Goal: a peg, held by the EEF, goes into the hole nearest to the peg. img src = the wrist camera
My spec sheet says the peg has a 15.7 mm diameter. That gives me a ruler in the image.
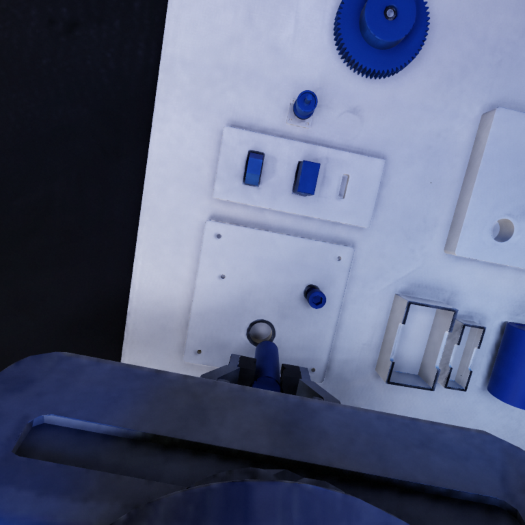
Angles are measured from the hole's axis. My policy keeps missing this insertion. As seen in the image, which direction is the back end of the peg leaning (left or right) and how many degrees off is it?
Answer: Left, 4 degrees

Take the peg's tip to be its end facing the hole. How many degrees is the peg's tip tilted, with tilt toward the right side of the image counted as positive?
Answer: 4°

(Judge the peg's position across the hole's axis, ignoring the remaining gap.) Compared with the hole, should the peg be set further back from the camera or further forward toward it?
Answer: Further forward

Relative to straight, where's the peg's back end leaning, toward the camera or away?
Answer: It's leaning toward the camera.

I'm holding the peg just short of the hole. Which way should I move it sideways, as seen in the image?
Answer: Left.

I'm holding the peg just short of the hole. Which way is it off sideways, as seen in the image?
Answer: Right.

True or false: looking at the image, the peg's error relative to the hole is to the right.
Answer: True
